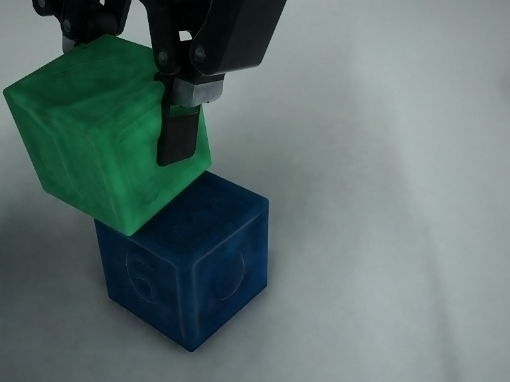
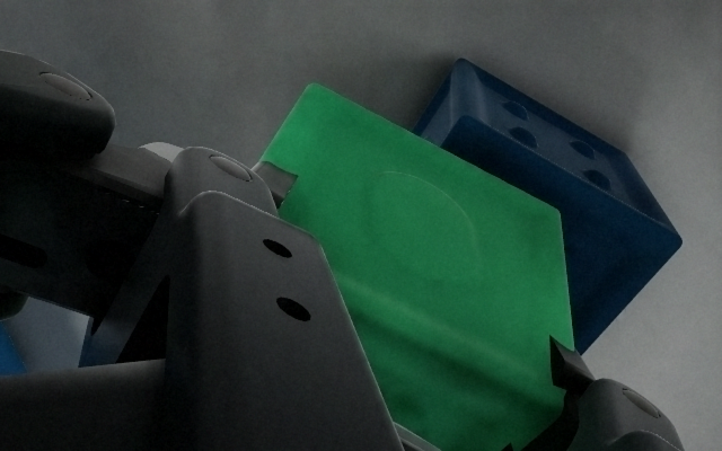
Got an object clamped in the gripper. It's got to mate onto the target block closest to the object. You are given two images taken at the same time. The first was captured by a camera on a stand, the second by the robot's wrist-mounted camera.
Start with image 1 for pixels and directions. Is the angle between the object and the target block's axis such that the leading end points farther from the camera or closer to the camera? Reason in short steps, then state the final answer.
Leading end at [129, 178]
50 mm back along its center line: [102, 82]
If it were straight, that would be at [115, 75]
The difference has a component of 5.2 px closer to the camera
At about 1.07 px/mm, that's 5.2 / 1.07 = 4.9 mm
Its tail end leans asin(4.9 / 50) = 6° that way, so its leading end points farther from the camera
=> farther

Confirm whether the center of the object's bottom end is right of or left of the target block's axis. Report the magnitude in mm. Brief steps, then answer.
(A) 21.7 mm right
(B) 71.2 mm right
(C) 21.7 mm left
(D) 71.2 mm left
Leading end at [129, 178], target block at [181, 203]
Gap along the axis ≈ 3.7 mm
Pushed straight on, it lands at [129, 185]
Its miss has a component of 49.8 px left
Scale that way ≈ 2.29 px/mm
Offset = 49.8 / 2.29 = 21.7 mm
=> C

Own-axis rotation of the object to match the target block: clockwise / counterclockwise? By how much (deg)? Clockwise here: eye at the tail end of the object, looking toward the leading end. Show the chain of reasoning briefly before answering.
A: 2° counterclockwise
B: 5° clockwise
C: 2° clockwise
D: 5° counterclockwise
Across its leading end, its midline runs from [84, 214] to [169, 146]
Matched to the target block, that would run from [82, 213] to [170, 147]
So it's rolled about 2° counterclockwise
=> C

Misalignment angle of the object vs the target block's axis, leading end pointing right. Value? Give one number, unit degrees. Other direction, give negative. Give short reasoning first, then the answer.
Leading end at [129, 178]
50 mm back along its center line: [102, 82]
If it were straight, that would be at [115, 75]
The difference has a component of 13.5 px left
At about 2.58 px/mm, that's 13.5 / 2.58 = 5.2 mm
Its tail end leans asin(5.2 / 50) = 6° that way, so its leading end points right
=> 6

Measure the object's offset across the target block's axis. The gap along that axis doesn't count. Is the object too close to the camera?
No.

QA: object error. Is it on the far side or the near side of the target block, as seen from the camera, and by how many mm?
Far side, 17.7 mm
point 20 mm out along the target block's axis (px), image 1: [178, 164]
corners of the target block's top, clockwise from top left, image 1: [90, 208], [179, 155], [270, 198], [183, 263]
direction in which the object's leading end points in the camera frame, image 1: [0.07, 0.74, 0.67]
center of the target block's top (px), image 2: [500, 278]
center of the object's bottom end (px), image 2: [378, 243]
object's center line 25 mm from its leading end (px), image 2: [357, 320]
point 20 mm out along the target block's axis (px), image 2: [507, 330]
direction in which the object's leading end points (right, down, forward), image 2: [0.18, -0.54, 0.82]
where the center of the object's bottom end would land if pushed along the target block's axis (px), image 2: [380, 235]

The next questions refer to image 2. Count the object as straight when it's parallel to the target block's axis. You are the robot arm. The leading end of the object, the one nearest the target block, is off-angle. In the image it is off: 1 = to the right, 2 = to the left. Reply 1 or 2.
1

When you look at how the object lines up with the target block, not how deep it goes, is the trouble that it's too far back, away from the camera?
No

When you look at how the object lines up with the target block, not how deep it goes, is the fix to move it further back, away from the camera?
Yes
